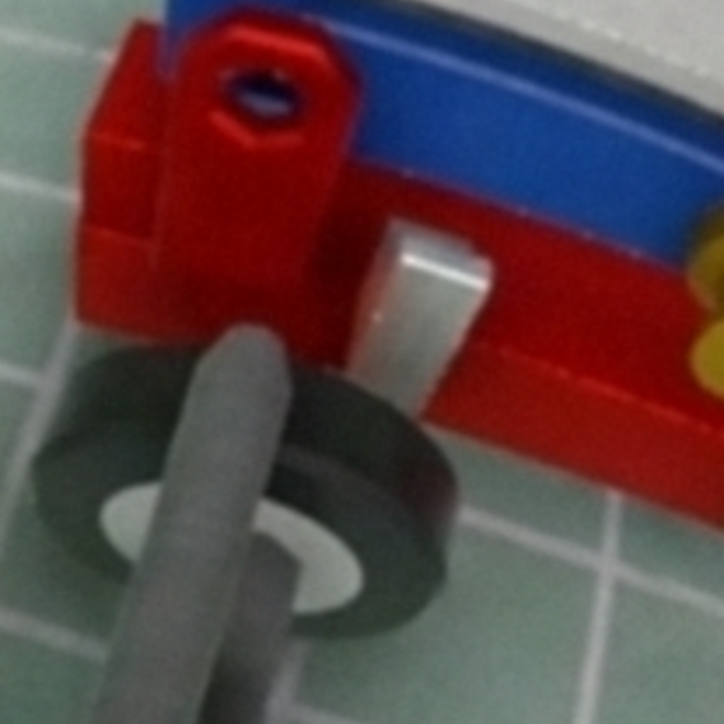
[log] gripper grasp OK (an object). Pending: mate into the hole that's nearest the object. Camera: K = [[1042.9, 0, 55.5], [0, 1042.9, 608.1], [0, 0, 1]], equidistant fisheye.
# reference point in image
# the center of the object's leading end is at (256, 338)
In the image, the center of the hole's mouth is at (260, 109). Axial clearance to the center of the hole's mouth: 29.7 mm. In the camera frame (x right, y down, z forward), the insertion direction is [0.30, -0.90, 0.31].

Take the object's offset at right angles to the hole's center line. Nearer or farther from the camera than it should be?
nearer

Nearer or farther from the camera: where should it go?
farther
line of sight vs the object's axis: 63.5°
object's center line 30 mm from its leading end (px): (153, 678)
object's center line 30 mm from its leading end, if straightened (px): (162, 667)

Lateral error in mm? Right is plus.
5.4 mm

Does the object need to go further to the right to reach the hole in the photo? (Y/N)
N

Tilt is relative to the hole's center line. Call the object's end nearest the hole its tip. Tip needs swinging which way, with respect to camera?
Away from the camera.

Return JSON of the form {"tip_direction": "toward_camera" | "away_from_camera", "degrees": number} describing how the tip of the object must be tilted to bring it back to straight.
{"tip_direction": "away_from_camera", "degrees": 9.1}
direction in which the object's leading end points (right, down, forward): [0.31, -0.94, 0.16]
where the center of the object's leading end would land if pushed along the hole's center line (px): (314, 112)

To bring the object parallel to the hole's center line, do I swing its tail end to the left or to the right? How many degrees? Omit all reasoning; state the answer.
right, 0.5°
